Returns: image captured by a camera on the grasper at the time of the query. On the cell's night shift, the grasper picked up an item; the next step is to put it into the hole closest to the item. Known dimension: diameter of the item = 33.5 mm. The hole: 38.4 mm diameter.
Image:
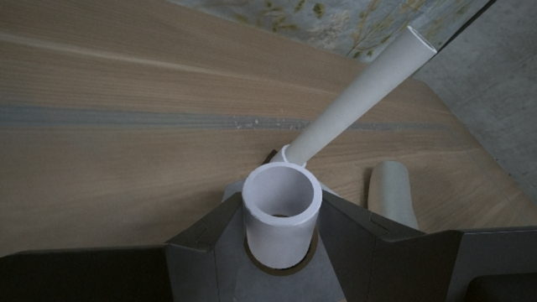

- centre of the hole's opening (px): (279, 232)
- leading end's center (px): (278, 236)
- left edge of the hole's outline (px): (247, 233)
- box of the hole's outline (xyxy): [247, 200, 313, 270]
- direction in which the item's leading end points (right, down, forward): [0.00, 0.74, 0.67]
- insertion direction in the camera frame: [0.12, 0.46, 0.88]

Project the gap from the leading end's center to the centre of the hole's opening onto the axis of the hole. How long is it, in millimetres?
Unclear when looking along the axis: probably 5 to 20 mm. A look from the side would help.
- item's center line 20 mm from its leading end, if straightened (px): (275, 230)
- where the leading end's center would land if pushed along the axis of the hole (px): (279, 237)

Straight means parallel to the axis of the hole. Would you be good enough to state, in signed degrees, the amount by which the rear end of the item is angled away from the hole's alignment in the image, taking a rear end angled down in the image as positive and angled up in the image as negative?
-20°

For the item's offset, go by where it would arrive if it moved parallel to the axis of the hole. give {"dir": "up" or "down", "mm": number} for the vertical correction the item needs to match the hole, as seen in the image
{"dir": "up", "mm": 3}

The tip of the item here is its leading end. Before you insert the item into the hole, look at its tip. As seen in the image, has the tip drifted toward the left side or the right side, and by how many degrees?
The left side, 7 degrees

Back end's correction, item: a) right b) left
b
